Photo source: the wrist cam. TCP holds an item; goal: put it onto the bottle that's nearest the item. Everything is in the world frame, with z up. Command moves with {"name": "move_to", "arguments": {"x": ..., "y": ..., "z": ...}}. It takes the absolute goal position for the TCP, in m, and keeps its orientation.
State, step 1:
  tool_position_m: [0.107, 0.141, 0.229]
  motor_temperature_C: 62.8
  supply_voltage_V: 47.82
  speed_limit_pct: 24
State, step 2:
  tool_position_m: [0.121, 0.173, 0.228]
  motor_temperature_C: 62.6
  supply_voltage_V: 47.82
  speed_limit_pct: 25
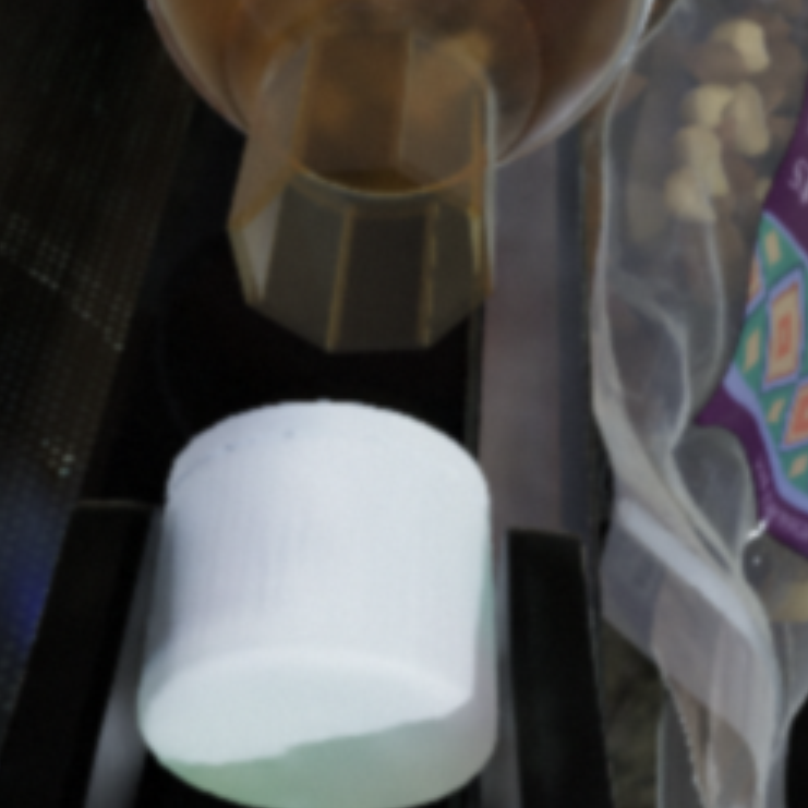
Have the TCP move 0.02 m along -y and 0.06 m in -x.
{"name": "move_to", "arguments": {"x": 0.061, "y": 0.153, "z": 0.228}}
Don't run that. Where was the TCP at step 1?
[0.107, 0.141, 0.229]
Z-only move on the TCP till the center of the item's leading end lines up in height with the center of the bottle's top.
{"name": "move_to", "arguments": {"x": 0.121, "y": 0.173, "z": 0.212}}
